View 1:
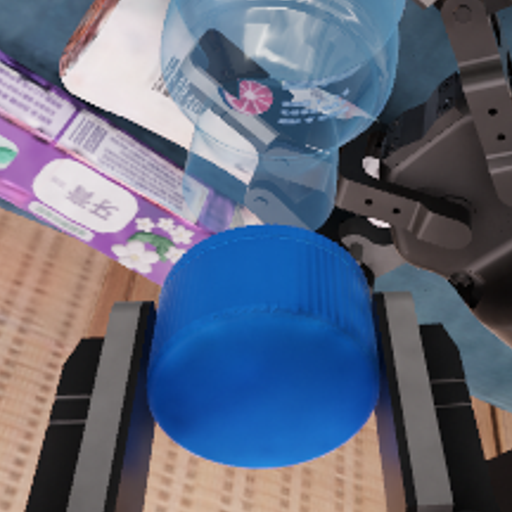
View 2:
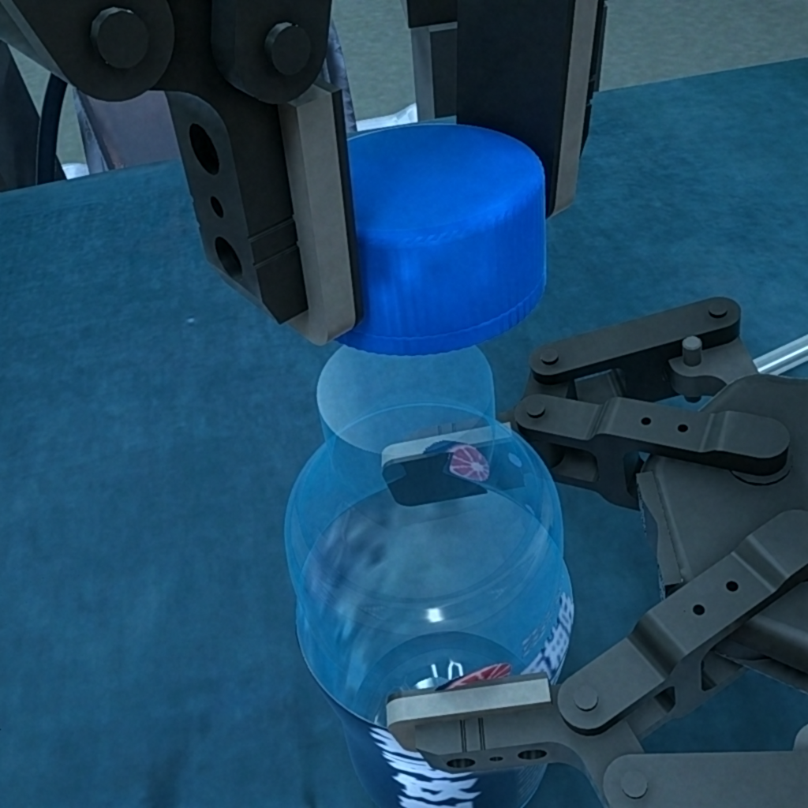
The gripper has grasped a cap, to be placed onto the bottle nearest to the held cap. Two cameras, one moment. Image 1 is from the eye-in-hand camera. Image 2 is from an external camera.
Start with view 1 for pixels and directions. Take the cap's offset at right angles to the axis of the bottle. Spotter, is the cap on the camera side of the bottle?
No
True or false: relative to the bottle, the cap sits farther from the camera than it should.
True
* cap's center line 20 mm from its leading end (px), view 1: (264, 397)
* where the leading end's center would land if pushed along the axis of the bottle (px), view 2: (431, 381)
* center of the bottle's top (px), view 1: (258, 194)
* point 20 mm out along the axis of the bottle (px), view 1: (246, 273)
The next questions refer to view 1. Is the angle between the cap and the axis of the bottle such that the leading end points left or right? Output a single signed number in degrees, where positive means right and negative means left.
-4.4
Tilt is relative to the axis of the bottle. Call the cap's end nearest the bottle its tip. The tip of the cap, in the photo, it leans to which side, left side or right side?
left
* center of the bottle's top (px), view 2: (404, 384)
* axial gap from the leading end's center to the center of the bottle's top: 24.4 mm
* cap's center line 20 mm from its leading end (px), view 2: (411, 173)
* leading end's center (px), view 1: (265, 304)
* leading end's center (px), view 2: (423, 284)
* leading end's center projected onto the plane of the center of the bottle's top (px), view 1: (277, 205)
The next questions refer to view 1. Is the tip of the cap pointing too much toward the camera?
No
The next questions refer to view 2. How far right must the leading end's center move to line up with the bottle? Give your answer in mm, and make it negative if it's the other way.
-5.1
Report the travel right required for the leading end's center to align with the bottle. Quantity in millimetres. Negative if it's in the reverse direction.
-5.1
